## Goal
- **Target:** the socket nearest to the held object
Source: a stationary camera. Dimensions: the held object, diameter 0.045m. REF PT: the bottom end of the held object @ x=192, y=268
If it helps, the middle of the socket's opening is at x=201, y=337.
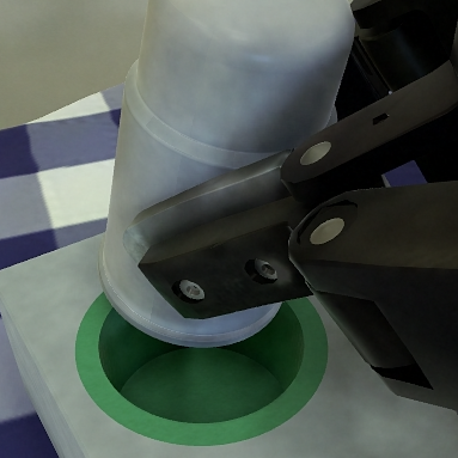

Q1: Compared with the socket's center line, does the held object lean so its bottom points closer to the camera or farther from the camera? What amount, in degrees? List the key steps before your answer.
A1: If it were straight, the held object would be seen about 48° from end-on
It's seen about 41° from end-on
Its top leans 48 - 41 = 7° closer to the camera, so its bottom points farther from the camera
So: 7° farther
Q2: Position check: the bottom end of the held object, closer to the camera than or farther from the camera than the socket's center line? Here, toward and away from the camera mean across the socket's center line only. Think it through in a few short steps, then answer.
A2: Bottom at x=192, y=268, socket at x=201, y=337
Gap along the axis ≈ 5.0 mm
Pushed straight in, it lands at x=193, y=283
Its miss has a component of 53.3 px farther from the camera
Scale that way ≈ 3.05 px/mm
Offset = 53.3 / 3.05 = 17.5 mm
So: farther
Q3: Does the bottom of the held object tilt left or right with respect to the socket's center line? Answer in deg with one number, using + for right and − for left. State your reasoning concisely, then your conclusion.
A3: Bottom at x=192, y=268
50 mm back along its center line: x=235, y=87
If it were straight, that would be at x=187, y=65
The difference has a component of 45.9 px right
At about 5.55 px/mm, that's 45.9 / 5.55 = 8.3 mm
Its top leans asin(8.3 / 50) = 10° that way, so its bottom points left
So: -10
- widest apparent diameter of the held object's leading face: 189 px
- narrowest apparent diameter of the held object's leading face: 143 px
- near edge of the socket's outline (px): x=203, y=423
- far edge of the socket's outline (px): x=199, y=269
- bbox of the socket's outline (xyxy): [99, 269, 303, 423]
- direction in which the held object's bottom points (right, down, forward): [-0.15, 0.62, 0.77]
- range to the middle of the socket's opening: 14.1 cm
